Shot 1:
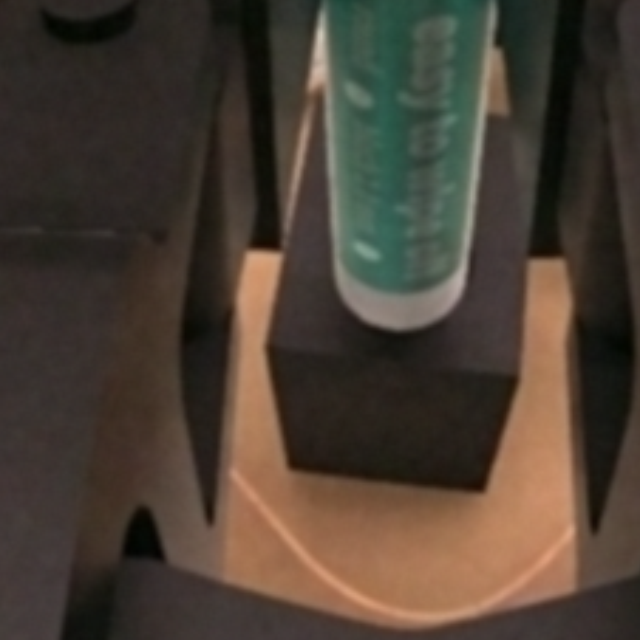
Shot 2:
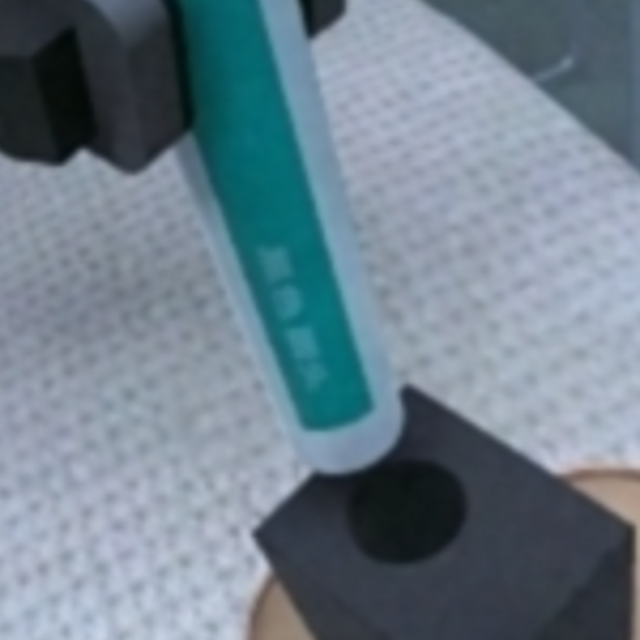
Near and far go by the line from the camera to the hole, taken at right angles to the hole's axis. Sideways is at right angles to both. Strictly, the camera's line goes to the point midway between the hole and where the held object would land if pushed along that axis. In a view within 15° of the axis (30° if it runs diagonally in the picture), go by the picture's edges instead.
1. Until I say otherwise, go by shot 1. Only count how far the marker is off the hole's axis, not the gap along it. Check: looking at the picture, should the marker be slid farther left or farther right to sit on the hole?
Farther right

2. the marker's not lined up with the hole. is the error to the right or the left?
to the left

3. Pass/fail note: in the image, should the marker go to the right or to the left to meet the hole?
To the right

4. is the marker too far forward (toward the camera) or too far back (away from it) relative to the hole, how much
too far forward, 9.4 mm

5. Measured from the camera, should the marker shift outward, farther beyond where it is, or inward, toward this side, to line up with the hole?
Outward

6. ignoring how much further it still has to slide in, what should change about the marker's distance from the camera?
make it farther
